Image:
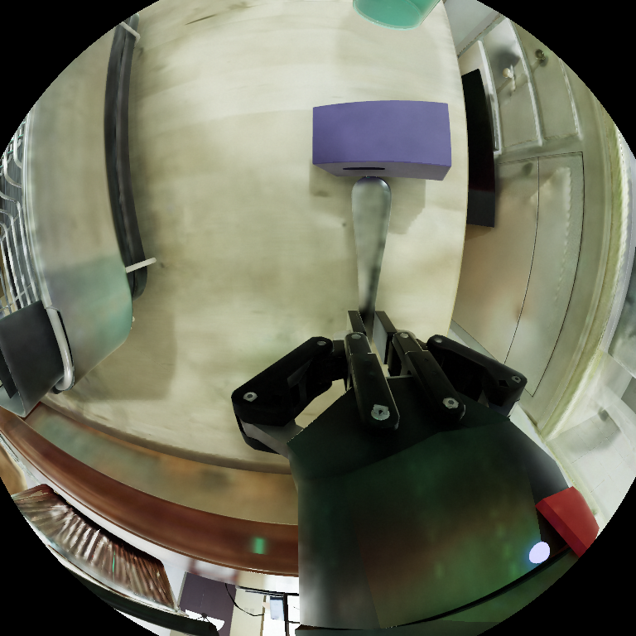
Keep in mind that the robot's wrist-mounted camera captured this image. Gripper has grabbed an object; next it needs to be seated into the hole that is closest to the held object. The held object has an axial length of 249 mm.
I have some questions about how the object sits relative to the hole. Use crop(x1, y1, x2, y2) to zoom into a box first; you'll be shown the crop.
crop(270, 150, 440, 320)
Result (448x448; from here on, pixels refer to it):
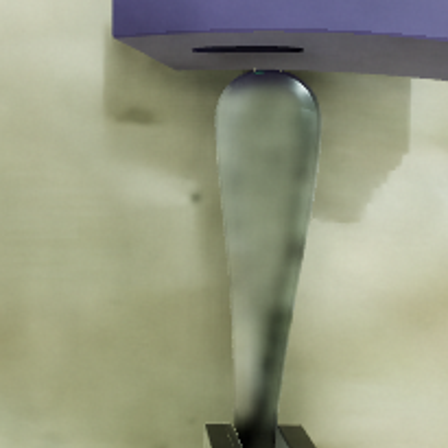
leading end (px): (268, 69)
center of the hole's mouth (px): (246, 49)
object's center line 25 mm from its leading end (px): (267, 173)
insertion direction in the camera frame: [0.00, -0.92, -0.38]
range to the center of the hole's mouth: 15.4 cm
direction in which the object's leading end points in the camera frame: [-0.01, -0.91, -0.41]
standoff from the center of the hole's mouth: 4 mm
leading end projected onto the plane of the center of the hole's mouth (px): (268, 53)

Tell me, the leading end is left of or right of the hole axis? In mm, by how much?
5 mm right

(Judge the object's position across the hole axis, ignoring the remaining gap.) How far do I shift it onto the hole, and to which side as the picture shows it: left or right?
5 mm to the left

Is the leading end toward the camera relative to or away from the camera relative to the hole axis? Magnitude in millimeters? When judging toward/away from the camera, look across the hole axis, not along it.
Can't tell exactly from this view: somewhere between 2 mm toward and 9 mm away. I'd look again from closer, or from another side.

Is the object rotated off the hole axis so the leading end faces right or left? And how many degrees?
0 degrees

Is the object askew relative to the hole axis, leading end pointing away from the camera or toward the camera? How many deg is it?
2 degrees toward
